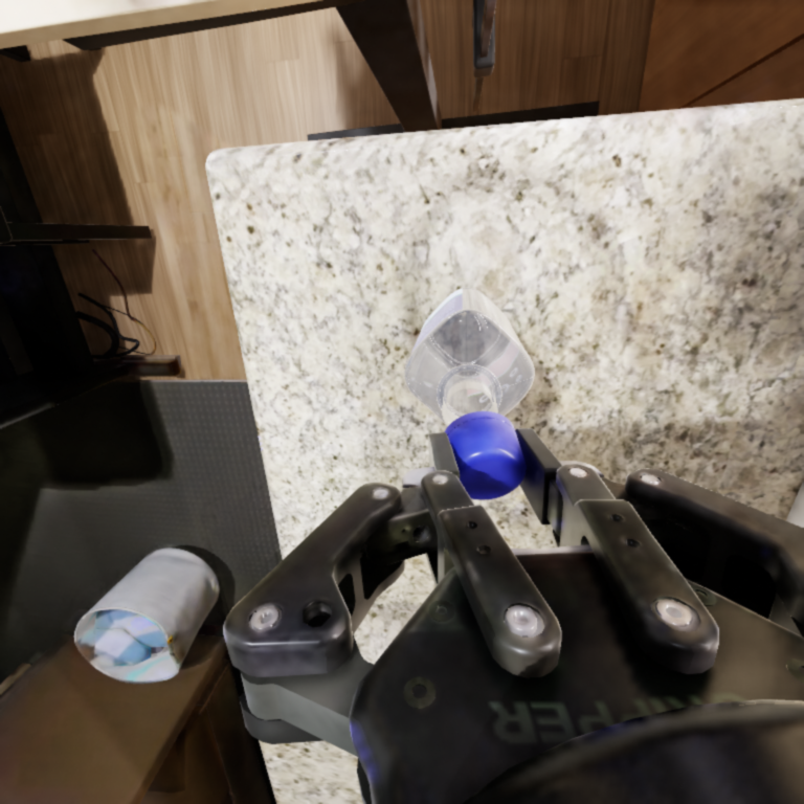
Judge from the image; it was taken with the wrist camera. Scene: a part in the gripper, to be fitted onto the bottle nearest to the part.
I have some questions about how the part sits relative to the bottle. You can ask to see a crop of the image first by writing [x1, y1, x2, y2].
[380, 350, 530, 500]
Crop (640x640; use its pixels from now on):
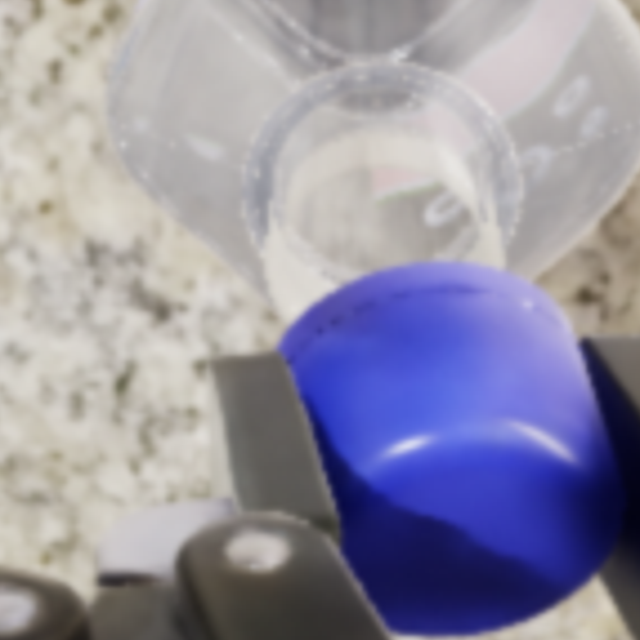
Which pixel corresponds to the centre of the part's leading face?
(419, 375)
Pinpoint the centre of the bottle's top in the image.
(382, 263)
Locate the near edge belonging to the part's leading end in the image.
(419, 260)
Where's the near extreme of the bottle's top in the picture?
(375, 151)
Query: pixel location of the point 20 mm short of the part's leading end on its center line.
(459, 532)
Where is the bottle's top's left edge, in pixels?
(263, 270)
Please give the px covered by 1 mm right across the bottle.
9.5
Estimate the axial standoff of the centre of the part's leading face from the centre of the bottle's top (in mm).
17 mm
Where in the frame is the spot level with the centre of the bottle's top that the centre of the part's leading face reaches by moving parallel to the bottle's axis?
(413, 305)
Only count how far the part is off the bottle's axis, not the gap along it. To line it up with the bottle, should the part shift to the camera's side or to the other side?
the camera's side
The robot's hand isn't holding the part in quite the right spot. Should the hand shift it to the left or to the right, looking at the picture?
It should shift it to the left.
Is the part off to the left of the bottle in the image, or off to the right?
It's off to the right.
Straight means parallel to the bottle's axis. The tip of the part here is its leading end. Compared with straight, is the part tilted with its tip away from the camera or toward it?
It's tilted with its tip toward the camera.
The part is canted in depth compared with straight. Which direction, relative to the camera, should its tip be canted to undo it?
Away from the camera
